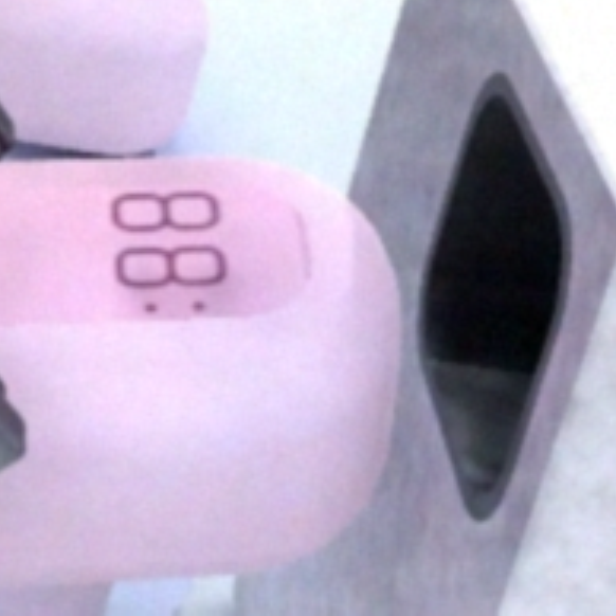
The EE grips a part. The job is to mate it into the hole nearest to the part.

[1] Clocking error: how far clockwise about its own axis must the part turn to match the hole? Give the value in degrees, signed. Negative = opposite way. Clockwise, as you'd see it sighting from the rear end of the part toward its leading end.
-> -13
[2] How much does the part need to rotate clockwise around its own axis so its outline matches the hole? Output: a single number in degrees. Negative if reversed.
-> -13
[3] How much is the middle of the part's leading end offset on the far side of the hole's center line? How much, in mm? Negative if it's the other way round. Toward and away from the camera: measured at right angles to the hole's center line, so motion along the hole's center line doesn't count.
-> +4.4
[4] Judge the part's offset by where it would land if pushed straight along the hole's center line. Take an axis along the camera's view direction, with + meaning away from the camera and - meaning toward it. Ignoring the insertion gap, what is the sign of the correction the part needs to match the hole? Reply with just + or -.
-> -
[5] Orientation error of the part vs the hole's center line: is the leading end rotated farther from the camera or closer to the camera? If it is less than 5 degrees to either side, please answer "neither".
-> Closer
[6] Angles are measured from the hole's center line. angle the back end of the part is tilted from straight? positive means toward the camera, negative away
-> -6°
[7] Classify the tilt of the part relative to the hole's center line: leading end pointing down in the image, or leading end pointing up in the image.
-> Up
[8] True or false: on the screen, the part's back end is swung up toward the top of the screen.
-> False
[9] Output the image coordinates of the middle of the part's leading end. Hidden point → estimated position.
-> [392, 352]
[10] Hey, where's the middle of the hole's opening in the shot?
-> [487, 287]
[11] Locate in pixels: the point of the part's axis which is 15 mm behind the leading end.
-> [207, 360]
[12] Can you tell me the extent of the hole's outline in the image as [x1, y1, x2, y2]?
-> [424, 94, 561, 493]
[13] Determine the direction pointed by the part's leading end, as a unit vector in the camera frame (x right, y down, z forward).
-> [0.99, -0.01, 0.16]
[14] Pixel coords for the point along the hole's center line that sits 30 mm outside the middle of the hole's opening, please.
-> [121, 229]
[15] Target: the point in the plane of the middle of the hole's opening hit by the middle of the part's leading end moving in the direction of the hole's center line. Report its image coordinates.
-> [460, 363]
